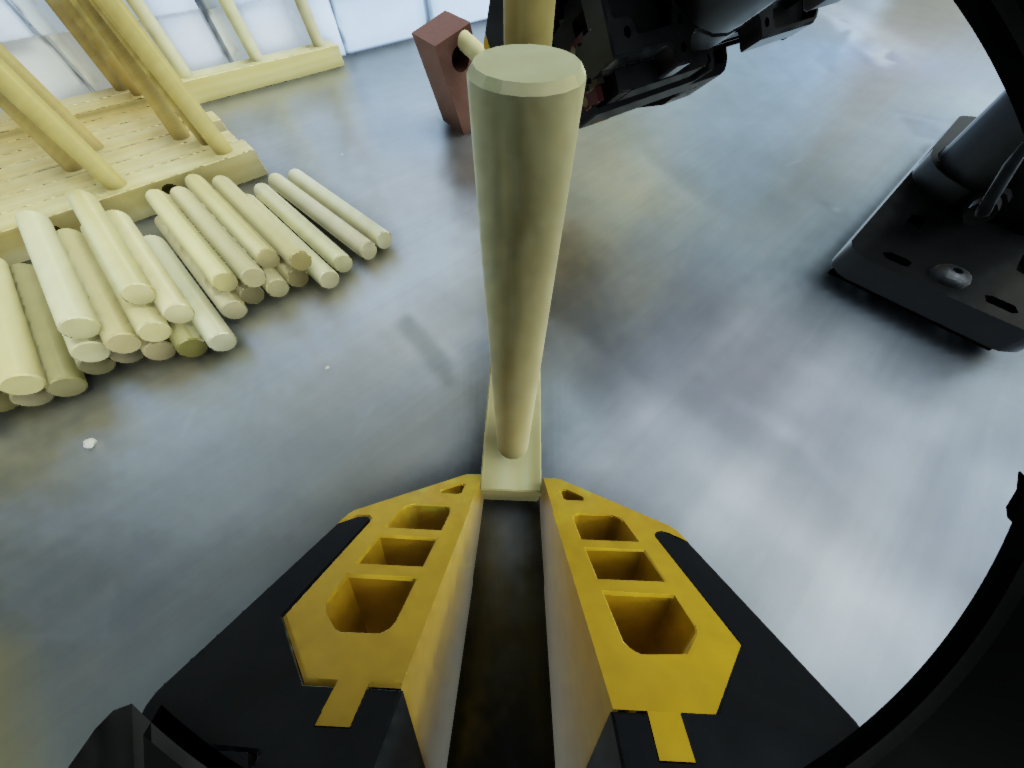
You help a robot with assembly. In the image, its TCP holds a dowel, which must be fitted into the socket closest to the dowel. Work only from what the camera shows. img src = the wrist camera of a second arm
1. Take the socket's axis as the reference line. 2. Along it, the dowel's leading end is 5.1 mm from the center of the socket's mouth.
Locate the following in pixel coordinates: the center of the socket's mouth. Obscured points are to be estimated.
(460, 59)
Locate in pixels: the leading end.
(463, 40)
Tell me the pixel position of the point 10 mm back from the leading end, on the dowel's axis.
(473, 49)
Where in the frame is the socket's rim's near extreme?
(452, 54)
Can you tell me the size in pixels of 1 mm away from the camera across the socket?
1.6
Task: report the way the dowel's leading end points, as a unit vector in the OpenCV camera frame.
[-0.58, -0.77, 0.26]
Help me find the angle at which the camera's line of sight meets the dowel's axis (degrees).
37.2°
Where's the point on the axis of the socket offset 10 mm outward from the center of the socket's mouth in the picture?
(469, 64)
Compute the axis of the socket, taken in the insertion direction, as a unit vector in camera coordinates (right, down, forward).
[-0.57, -0.71, 0.42]
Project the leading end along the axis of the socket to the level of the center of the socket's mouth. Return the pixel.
(459, 38)
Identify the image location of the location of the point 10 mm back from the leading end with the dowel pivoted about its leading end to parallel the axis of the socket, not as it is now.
(473, 45)
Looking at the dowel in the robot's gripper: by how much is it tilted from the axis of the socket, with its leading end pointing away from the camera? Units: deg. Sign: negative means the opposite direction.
-5.3
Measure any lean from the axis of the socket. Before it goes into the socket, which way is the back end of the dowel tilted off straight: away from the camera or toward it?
The back end is tilted 5.3° away from the camera.
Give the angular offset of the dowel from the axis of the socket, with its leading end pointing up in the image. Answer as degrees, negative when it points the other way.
+8.4
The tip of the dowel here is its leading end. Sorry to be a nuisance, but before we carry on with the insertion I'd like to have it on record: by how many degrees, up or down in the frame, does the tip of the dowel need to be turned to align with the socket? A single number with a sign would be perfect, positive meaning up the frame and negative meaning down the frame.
-8.4°
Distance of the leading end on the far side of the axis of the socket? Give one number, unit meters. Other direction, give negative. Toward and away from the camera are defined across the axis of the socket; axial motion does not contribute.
-0.0033
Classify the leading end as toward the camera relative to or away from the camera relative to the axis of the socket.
Toward
